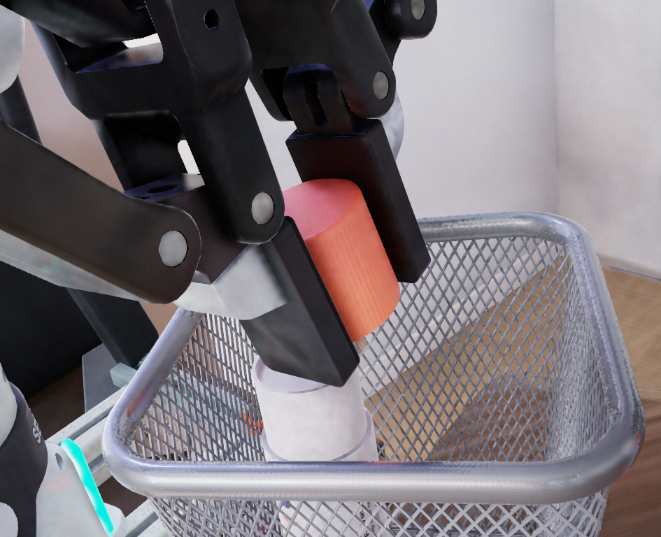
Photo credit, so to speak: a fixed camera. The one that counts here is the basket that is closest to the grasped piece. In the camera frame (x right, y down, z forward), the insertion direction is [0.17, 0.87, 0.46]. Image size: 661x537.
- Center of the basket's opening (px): [370, 315]
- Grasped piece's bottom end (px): [341, 307]
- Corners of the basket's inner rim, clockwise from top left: [232, 236], [565, 212], [628, 464], [99, 459]
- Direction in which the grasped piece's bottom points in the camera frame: [0.37, 0.79, 0.49]
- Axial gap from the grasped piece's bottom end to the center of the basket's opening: 4.1 mm
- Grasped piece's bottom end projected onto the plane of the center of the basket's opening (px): [344, 323]
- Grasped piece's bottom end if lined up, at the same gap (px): [368, 299]
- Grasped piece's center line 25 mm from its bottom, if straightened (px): [322, 203]
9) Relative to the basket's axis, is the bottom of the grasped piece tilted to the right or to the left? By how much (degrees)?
Right, 12°
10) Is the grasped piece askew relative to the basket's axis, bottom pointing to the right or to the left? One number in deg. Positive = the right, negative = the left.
12
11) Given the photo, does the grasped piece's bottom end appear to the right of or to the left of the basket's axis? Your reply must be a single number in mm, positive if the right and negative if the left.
-6.1
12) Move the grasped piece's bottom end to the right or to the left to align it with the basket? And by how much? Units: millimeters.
Right, 6.1 mm
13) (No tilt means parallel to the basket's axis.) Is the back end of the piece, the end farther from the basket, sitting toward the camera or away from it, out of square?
Toward the camera
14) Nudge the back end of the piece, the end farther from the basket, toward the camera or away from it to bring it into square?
Away from it
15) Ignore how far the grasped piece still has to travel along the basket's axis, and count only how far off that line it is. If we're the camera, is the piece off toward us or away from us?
toward us
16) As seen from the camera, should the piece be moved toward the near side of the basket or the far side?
far
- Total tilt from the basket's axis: 12°
